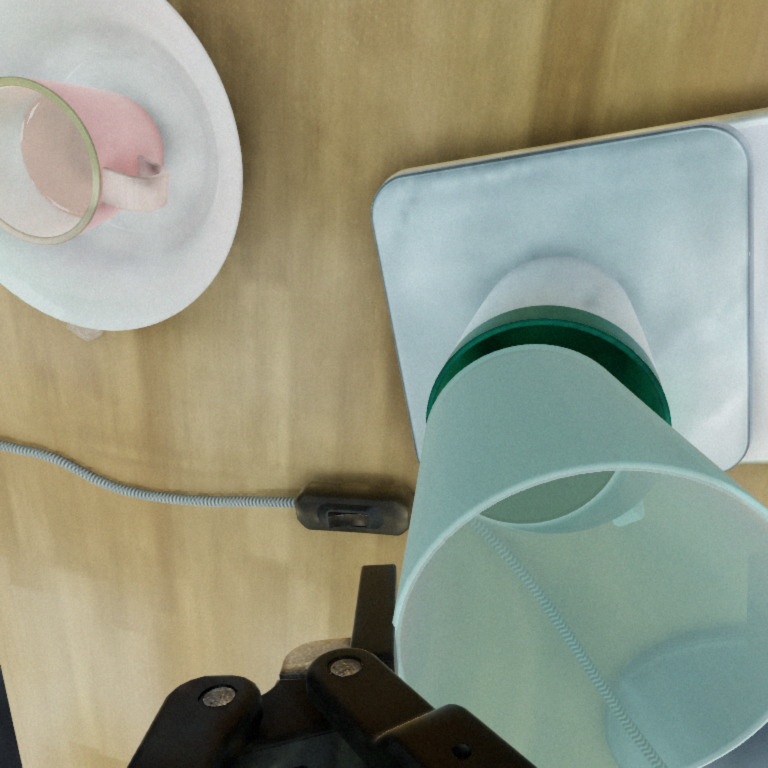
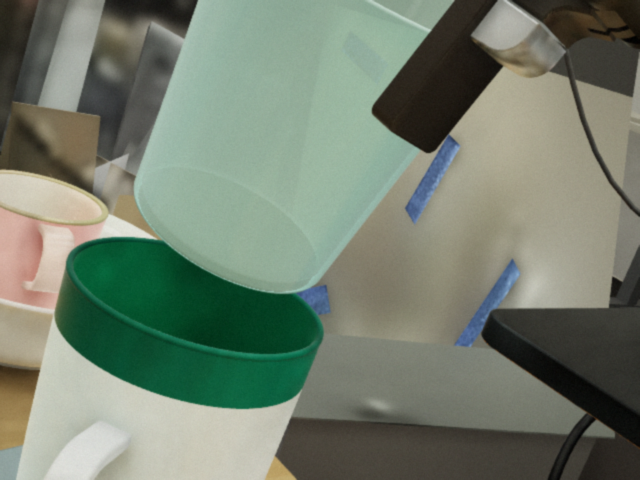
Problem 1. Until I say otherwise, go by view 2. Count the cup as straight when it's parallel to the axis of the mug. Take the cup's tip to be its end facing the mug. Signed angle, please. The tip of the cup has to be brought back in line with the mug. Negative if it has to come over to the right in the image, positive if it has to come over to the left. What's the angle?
-9.3°

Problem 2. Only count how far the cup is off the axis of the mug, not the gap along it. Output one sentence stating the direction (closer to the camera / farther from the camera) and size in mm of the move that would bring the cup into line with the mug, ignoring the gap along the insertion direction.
Move it 8 mm closer to the camera.

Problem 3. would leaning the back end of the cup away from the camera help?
yes

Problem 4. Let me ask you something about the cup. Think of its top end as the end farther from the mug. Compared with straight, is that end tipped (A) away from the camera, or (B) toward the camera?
B

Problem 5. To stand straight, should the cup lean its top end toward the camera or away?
away

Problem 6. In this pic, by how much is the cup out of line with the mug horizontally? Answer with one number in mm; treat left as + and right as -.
-3 mm

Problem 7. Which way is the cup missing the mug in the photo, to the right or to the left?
It's missing it to the right.
